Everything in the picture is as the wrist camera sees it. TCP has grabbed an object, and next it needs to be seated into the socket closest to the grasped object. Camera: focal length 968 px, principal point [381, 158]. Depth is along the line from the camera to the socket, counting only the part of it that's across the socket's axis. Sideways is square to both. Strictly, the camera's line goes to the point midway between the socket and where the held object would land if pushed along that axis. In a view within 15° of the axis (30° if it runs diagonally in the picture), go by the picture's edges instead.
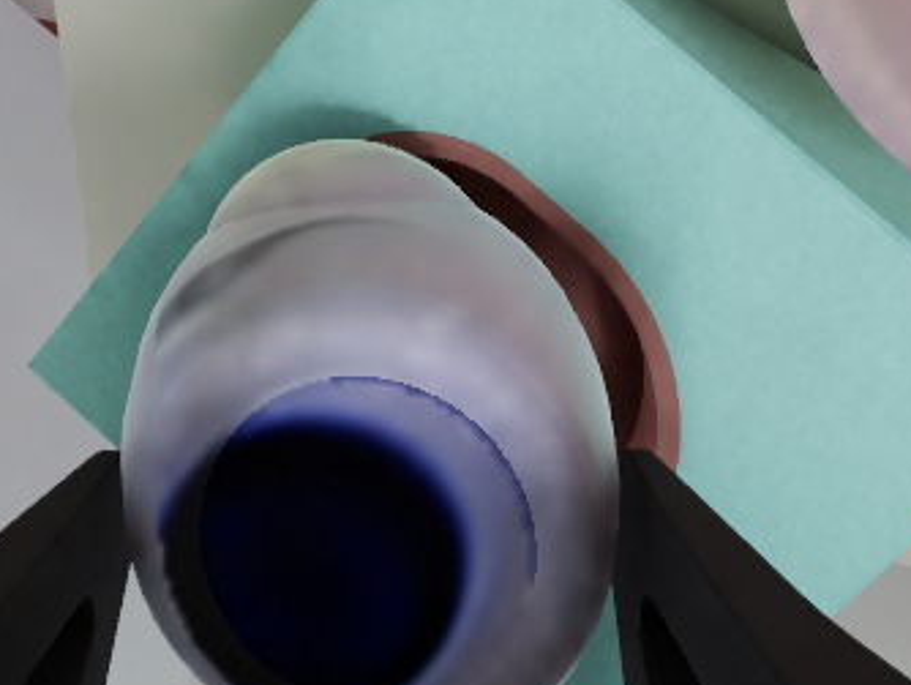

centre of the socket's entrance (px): [444, 386]
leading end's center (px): [376, 385]
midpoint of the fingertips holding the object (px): [371, 489]
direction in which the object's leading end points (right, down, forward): [0.01, -0.11, 0.99]
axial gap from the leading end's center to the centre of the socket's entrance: 14.7 mm
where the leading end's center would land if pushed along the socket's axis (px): [394, 352]

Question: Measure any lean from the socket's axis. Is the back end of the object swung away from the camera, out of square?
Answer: No

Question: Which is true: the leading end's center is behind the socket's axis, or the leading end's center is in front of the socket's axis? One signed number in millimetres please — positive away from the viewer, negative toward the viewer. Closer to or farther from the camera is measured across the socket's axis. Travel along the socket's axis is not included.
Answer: -1.5
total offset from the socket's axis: 9.1 mm
